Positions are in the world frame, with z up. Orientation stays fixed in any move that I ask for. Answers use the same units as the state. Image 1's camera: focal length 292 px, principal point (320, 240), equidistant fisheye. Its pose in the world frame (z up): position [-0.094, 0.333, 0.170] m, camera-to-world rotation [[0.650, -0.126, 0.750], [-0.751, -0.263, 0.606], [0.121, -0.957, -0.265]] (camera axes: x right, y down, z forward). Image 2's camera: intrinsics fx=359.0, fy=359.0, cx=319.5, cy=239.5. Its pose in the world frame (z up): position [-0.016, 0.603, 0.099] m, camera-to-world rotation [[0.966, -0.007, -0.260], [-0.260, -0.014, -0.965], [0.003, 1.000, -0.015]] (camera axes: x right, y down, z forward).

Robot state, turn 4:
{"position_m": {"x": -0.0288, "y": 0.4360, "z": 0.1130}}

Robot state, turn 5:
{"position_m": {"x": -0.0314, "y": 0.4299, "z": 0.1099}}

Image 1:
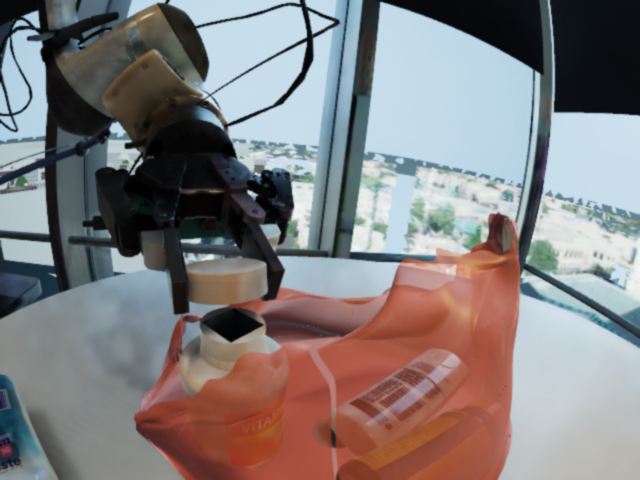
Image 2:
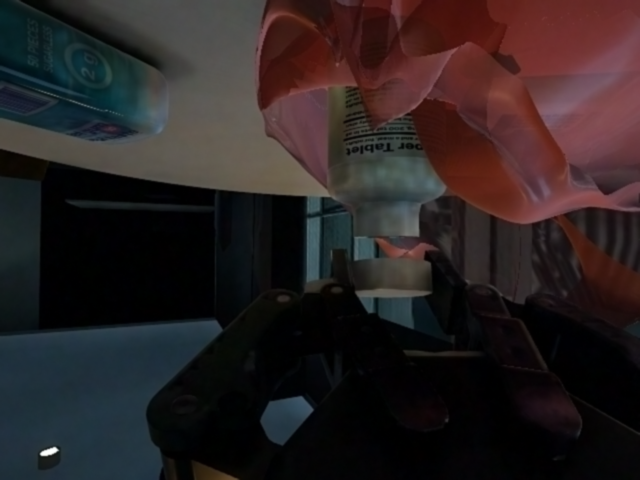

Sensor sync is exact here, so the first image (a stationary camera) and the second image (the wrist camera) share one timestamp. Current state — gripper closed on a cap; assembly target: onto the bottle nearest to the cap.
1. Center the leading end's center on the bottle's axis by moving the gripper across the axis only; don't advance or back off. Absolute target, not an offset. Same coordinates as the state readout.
{"x": -0.0322, "y": 0.4229, "z": 0.1099}
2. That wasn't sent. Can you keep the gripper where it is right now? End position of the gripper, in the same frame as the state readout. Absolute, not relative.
{"x": -0.0314, "y": 0.4299, "z": 0.1099}
